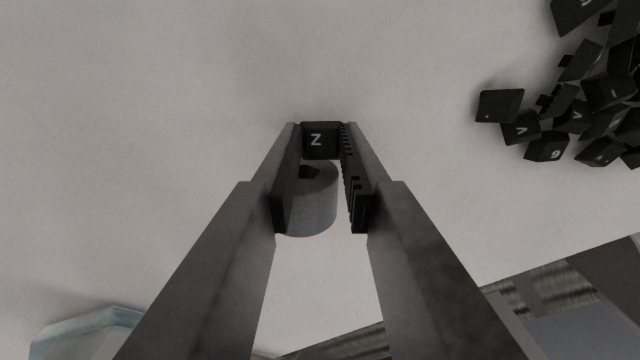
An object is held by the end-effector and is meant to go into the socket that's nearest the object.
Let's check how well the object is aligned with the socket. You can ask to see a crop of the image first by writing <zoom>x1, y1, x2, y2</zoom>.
<zoom>260, 90, 390, 220</zoom>
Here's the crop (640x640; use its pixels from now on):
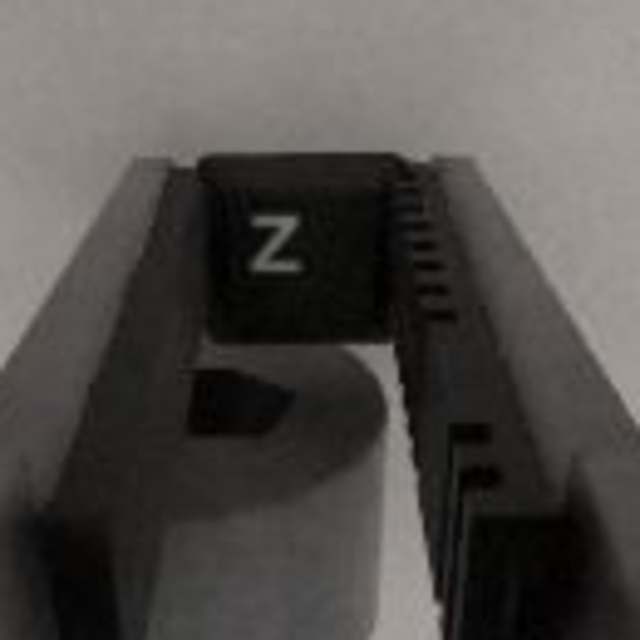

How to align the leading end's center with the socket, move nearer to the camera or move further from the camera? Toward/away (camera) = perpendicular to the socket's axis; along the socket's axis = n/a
Nearer

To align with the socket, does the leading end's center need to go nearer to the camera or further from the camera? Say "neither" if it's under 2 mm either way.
Nearer

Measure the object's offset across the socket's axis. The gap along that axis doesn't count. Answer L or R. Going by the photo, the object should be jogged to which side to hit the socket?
L

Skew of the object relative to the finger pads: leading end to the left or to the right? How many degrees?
0°

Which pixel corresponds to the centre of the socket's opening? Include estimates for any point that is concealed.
(196, 400)

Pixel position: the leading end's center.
(303, 351)

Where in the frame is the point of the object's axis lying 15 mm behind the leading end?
(302, 198)

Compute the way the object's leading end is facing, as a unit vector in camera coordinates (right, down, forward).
[0.01, 0.84, 0.54]

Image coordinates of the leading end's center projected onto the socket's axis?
(194, 372)

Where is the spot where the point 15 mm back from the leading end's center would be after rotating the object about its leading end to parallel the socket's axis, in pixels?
(302, 198)

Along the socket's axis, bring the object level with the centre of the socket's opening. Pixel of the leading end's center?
(303, 378)

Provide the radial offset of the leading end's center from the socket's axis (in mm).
10.7 mm

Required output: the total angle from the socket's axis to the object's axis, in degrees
0°
